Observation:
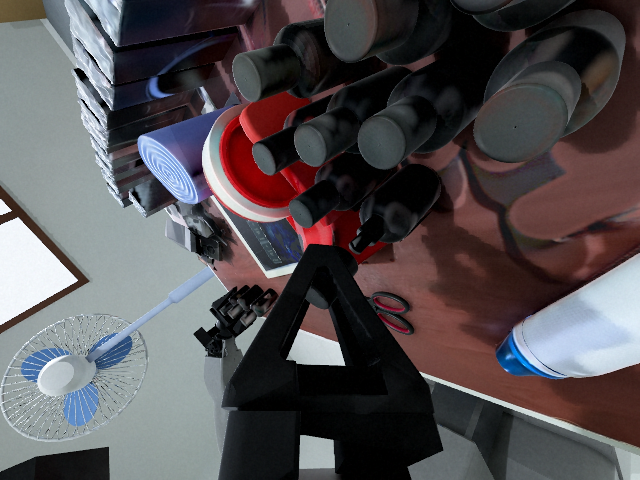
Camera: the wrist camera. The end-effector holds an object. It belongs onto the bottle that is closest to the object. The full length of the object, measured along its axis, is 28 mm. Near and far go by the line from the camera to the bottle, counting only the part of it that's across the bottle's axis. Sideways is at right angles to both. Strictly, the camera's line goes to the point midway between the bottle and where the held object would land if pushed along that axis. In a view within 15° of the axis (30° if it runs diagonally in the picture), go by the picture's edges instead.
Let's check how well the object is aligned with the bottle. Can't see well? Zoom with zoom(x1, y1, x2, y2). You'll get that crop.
zoom(270, 220, 370, 320)
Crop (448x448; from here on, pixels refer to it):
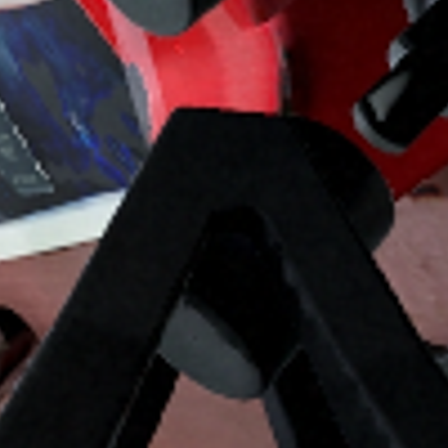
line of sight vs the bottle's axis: 54°
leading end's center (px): (325, 179)
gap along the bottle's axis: 11.6 mm
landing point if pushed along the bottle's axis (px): (378, 126)
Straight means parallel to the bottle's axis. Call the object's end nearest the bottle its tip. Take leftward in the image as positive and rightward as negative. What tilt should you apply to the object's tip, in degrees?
-3°
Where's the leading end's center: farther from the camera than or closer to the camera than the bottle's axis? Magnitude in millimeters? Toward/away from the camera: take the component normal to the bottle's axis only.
farther, 0.3 mm
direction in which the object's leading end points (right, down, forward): [0.59, -0.59, 0.55]
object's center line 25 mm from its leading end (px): (206, 317)
